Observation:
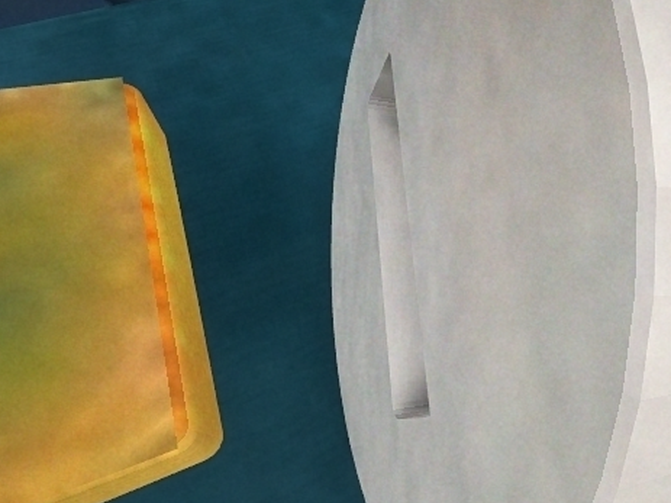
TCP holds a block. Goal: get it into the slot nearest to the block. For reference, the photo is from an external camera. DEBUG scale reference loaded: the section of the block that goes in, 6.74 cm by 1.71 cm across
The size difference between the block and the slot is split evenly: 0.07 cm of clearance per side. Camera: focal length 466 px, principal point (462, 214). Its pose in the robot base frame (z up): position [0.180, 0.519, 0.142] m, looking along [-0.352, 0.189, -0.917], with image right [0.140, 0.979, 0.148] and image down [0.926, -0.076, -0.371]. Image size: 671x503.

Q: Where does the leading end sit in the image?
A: (182, 247)
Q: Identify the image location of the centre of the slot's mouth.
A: (391, 225)
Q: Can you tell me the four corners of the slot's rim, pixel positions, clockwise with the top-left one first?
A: (390, 50), (430, 417), (393, 419), (367, 103)
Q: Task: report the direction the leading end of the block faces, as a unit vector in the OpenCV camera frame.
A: [0.89, -0.25, 0.38]
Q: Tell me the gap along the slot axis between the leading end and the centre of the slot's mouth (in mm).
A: 35 mm
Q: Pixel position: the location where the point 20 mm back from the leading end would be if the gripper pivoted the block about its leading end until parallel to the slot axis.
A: (29, 247)
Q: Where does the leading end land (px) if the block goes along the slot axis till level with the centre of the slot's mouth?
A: (380, 248)
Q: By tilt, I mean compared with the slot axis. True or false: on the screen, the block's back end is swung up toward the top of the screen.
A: False
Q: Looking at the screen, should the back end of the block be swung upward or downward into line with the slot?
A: upward
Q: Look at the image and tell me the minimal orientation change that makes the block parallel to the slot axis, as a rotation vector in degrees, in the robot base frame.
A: [-9, -4, -13]
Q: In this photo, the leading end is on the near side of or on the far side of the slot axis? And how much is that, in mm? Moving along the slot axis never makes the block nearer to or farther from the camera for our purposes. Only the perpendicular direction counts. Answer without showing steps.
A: far side, 7 mm
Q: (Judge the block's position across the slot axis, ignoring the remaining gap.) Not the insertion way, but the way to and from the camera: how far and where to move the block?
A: 7 mm closer to the camera
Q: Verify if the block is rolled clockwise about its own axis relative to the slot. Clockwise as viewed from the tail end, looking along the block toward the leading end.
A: no
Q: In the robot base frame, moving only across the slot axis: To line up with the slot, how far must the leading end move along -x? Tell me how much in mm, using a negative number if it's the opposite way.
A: 2
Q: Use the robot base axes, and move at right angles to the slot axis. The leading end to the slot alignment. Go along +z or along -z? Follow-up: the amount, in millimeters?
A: +z, 8 mm
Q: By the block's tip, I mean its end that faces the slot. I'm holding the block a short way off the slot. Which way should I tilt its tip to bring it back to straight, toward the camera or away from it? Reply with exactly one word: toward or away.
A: away
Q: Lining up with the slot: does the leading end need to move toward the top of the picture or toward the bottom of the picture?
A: up
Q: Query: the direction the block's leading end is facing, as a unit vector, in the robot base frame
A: [-0.24, 0.96, -0.12]
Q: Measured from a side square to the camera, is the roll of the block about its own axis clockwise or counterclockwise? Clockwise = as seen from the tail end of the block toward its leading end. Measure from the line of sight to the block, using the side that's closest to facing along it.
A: counterclockwise
